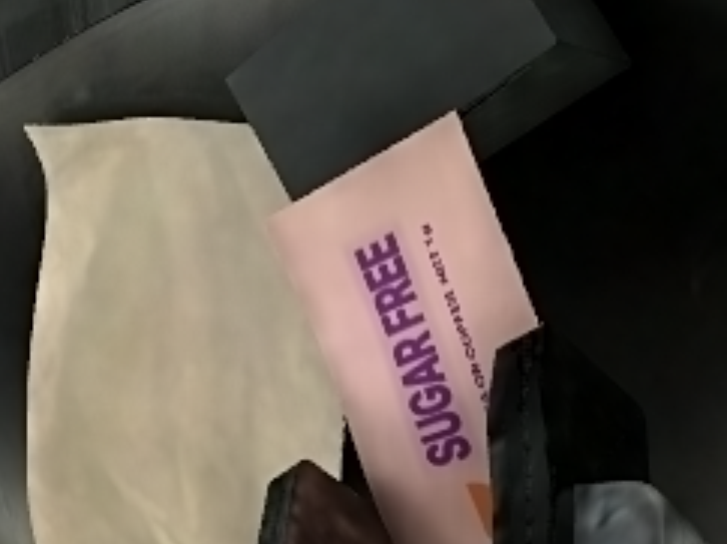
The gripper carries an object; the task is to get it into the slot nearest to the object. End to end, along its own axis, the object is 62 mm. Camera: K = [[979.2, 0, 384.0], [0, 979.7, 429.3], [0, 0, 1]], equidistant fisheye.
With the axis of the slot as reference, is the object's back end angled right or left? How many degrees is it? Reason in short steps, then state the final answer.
Leading end at (355, 165)
50 mm back along its center line: (482, 499)
If it were straight, that would be at (524, 478)
The difference has a component of 46.3 px left
At about 7.21 px/mm, that's 46.3 / 7.21 = 6.4 mm
Its back end leans asin(6.4 / 50) = 7° that way, so its leading end points right
Final answer: Left, 7°
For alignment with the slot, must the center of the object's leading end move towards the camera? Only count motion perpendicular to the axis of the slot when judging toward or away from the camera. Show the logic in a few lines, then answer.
Leading end at (355, 165), slot at (431, 137)
Gap along the axis ≈ 4.5 mm
Pushed straight in, it lands at (340, 139)
Its miss has a component of 41.7 px towards the camera
Scale that way ≈ 1.64 px/mm
Offset = 41.7 / 1.64 = 25.4 mm
Final answer: No
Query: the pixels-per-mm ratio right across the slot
6.0
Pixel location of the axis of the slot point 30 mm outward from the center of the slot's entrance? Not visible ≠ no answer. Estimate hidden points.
(518, 293)
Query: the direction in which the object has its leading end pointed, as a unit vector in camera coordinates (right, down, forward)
[-0.35, -0.94, 0.02]
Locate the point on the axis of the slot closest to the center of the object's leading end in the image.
(444, 159)
